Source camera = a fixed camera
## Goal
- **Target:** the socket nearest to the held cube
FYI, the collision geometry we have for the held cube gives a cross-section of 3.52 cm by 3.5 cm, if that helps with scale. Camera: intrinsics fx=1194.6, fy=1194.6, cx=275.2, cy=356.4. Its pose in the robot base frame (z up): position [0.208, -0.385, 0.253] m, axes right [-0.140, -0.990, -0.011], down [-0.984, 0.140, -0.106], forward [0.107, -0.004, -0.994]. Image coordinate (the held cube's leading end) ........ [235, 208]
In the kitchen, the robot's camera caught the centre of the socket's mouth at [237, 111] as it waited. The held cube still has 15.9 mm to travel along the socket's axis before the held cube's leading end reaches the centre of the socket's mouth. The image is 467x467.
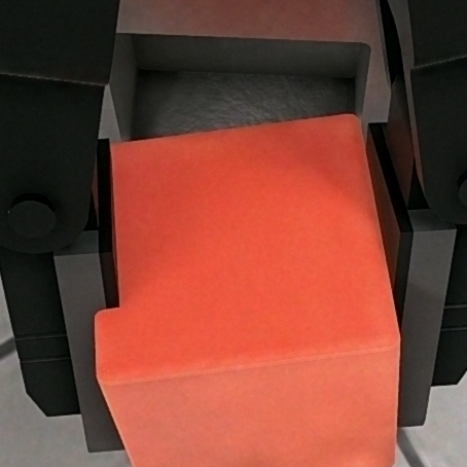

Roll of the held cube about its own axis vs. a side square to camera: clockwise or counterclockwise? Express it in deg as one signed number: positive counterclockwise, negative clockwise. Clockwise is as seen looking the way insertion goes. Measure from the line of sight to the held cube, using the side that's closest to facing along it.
2
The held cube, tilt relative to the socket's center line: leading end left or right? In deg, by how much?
8 degrees left
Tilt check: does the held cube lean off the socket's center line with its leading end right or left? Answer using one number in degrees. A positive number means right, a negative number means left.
-8
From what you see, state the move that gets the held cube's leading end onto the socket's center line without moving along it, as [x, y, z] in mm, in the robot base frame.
[0.1, 0.6, -0.2]
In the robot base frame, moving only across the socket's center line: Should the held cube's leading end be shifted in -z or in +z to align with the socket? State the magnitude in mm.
0.2 mm -z
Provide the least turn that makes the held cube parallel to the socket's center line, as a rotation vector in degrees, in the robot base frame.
[-4, -9, -8]
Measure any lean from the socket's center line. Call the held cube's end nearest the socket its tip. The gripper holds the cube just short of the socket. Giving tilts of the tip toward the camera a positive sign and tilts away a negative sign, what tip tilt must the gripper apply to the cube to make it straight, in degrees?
+11°
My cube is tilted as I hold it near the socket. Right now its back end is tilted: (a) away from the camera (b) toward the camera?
b
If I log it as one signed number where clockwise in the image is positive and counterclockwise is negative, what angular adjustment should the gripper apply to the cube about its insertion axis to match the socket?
4°
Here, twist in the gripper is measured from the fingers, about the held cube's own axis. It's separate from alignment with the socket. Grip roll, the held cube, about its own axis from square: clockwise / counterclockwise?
counterclockwise
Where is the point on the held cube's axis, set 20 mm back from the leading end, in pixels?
[249, 327]
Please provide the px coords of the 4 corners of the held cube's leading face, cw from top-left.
[86, 142], [358, 107], [360, 262], [133, 291]
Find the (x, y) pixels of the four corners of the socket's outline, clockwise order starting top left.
[97, 31], [372, 42], [353, 177], [127, 168]
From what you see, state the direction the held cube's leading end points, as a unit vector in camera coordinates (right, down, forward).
[-0.11, -0.86, 0.51]
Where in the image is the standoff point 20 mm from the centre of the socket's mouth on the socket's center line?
[229, 234]
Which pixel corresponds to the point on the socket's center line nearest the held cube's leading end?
[231, 208]
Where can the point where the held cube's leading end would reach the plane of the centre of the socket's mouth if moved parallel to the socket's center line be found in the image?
[241, 110]
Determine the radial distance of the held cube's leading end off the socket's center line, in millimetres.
0.6
